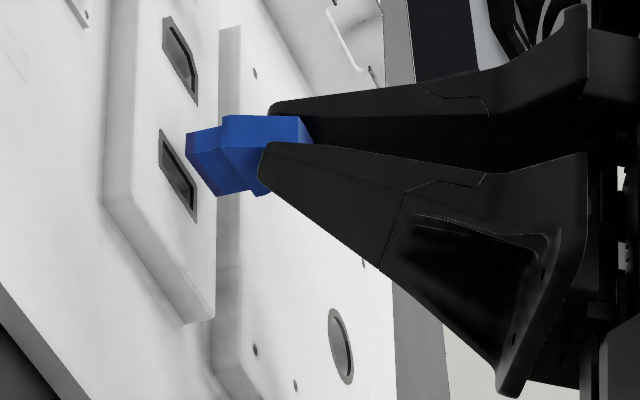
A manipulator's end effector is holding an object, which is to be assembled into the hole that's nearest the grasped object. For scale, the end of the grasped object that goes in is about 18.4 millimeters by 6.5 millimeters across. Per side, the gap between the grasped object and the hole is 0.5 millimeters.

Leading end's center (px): (200, 165)
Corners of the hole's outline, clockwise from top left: (162, 138), (193, 187), (193, 212), (161, 163)
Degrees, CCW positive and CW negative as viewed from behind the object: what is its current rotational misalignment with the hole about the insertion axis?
4°
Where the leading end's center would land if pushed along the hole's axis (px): (181, 170)
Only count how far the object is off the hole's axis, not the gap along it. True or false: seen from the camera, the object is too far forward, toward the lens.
False
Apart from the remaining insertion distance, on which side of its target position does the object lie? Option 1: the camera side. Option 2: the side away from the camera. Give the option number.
2
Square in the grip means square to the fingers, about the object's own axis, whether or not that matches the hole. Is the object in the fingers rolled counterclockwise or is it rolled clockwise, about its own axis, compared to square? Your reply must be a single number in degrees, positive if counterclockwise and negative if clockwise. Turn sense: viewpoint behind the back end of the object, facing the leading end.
9
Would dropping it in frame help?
Yes
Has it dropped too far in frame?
No
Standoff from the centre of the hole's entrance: 5 mm
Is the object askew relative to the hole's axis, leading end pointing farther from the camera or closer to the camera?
Farther
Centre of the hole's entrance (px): (178, 175)
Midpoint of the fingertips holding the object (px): (261, 146)
